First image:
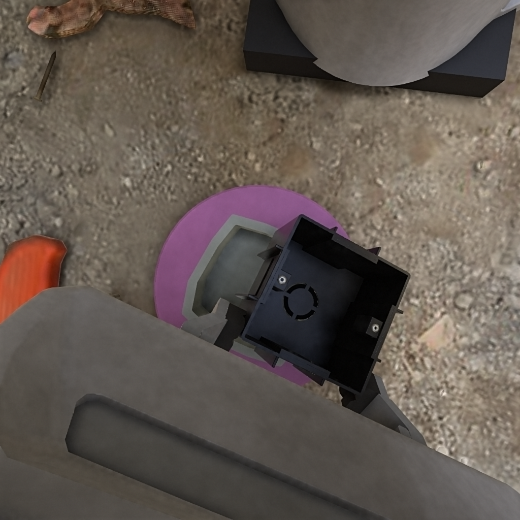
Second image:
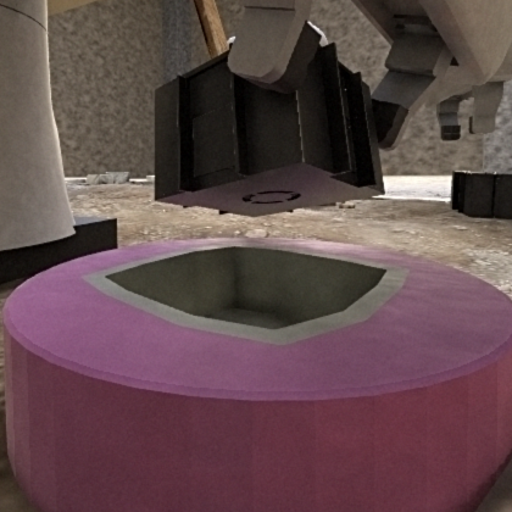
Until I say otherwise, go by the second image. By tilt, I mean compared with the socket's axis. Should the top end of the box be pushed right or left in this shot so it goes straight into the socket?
Right.
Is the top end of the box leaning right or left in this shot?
Left.
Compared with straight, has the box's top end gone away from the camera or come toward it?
Away
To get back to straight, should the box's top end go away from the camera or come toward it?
Toward
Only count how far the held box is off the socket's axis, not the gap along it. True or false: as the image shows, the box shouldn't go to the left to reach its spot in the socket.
False
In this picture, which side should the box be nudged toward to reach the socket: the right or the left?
It should be nudged toward the left.
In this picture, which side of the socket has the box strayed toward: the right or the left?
It has strayed toward the right.
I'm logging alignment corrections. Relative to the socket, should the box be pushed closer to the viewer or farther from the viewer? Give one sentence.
It should be pushed closer to the viewer.
